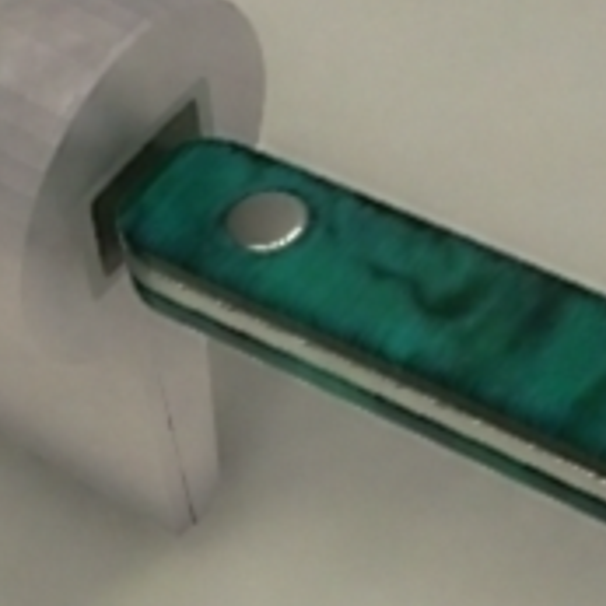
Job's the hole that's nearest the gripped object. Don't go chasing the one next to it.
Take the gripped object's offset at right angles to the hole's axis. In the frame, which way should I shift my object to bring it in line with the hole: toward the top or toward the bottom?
top
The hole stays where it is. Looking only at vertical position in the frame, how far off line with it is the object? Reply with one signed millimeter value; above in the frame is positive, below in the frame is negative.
-1.2 mm
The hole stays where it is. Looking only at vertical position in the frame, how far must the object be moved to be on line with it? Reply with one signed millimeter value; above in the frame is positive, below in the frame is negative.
+1.2 mm
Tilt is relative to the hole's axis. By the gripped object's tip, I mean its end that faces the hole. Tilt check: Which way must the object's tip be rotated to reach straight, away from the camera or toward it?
The tip must be rotated 5° toward the camera.
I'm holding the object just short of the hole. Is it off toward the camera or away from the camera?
It's off toward the camera.
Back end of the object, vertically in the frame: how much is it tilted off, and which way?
3°, up
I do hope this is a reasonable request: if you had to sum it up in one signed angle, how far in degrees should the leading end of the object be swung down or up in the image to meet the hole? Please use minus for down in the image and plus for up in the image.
+3°
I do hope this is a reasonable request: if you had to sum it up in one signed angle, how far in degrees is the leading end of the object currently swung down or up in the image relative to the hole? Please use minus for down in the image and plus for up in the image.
-3°
